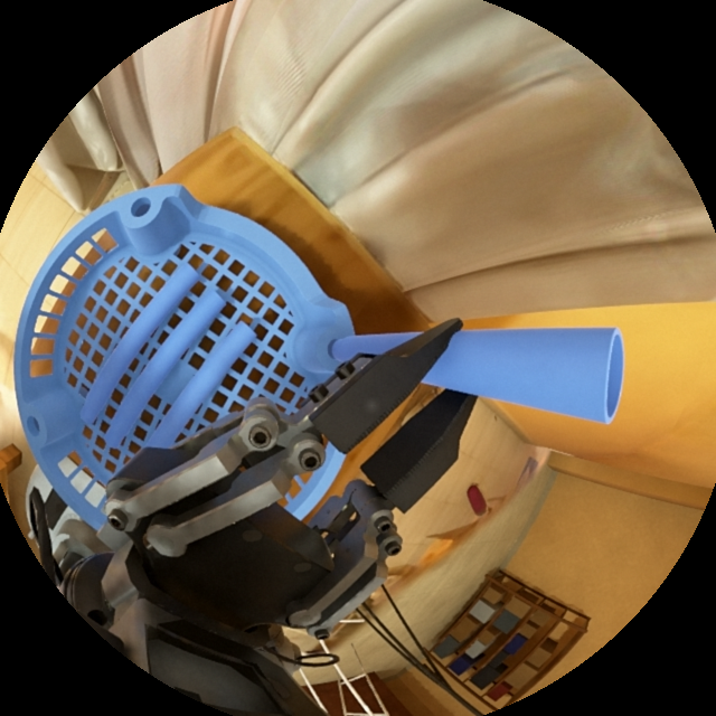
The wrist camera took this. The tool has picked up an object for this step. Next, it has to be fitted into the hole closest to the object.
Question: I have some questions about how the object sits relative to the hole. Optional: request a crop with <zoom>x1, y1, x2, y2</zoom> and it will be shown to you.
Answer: <zoom>300, 270, 420, 390</zoom>
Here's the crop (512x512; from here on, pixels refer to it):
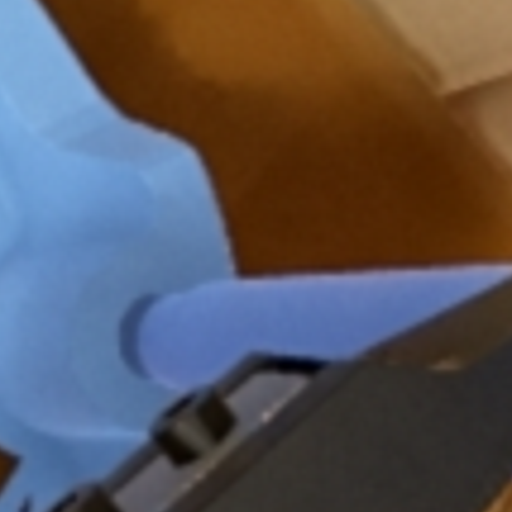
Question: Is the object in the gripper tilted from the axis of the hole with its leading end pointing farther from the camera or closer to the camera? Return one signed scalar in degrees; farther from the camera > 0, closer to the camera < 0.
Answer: 6
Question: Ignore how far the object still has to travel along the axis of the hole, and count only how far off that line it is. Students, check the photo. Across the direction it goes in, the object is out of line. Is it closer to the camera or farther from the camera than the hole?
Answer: Closer
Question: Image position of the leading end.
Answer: (182, 340)
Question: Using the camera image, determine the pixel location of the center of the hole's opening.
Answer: (162, 337)
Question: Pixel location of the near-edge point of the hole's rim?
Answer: (118, 334)
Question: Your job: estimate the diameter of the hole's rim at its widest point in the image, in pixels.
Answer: 94
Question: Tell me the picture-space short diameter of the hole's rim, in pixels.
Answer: 86
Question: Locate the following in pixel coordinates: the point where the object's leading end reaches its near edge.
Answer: (135, 338)
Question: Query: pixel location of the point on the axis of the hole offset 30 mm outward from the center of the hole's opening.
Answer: (230, 341)
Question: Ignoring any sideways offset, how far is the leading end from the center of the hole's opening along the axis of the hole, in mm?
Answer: 13.4 mm
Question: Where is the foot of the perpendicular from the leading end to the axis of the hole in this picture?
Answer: (190, 339)
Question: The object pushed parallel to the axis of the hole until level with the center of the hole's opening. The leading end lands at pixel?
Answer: (154, 339)
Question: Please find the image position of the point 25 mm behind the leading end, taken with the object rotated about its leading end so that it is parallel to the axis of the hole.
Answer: (243, 344)
